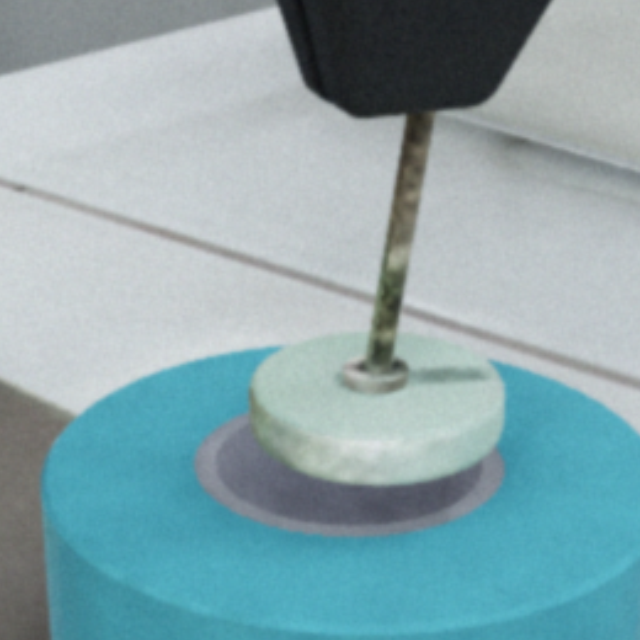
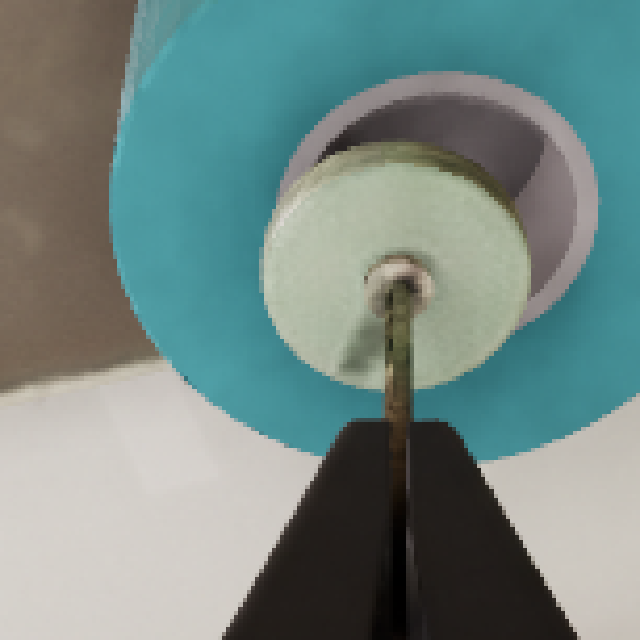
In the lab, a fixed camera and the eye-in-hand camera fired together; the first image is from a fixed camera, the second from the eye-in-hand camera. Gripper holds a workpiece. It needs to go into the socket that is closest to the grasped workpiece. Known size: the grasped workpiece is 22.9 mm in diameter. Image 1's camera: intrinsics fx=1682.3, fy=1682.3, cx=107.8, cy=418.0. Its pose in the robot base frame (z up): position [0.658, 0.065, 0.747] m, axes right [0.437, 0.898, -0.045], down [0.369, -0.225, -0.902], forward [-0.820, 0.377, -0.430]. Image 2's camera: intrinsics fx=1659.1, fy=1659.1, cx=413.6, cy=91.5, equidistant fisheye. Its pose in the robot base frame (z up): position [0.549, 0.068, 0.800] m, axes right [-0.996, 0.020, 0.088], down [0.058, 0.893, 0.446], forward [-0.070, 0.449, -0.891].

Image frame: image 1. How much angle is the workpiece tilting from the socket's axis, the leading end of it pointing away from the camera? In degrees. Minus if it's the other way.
2

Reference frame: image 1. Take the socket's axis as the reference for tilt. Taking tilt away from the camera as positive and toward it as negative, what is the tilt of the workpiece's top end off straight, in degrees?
-2°

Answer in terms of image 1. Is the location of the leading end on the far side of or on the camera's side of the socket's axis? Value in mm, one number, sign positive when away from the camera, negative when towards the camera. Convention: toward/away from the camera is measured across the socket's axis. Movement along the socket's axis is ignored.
-3.6

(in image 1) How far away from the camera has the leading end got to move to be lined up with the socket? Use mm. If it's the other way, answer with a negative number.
3.6

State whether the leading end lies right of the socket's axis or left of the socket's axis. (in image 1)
right

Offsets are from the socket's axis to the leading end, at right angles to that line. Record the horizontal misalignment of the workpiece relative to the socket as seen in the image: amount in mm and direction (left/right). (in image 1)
2.5 mm right

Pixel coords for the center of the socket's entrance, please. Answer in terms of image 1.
[347, 461]

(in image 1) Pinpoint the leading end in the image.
[374, 426]

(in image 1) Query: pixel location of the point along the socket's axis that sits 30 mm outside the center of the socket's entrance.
[352, 156]

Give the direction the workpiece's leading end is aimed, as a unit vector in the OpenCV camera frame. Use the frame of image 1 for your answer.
[0.06, 0.89, 0.46]

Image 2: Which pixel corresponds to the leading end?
[394, 255]

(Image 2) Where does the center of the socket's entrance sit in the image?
[438, 219]

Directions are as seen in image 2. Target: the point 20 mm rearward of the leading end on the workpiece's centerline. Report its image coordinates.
[408, 388]

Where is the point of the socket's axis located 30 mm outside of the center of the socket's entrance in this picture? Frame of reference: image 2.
[479, 425]

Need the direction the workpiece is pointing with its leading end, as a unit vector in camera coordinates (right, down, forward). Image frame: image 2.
[-0.06, -0.42, 0.90]

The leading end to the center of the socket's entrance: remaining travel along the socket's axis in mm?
5.4 mm

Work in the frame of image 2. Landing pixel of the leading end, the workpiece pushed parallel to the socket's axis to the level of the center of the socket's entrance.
[389, 222]

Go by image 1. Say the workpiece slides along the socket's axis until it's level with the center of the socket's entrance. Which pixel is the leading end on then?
[373, 479]
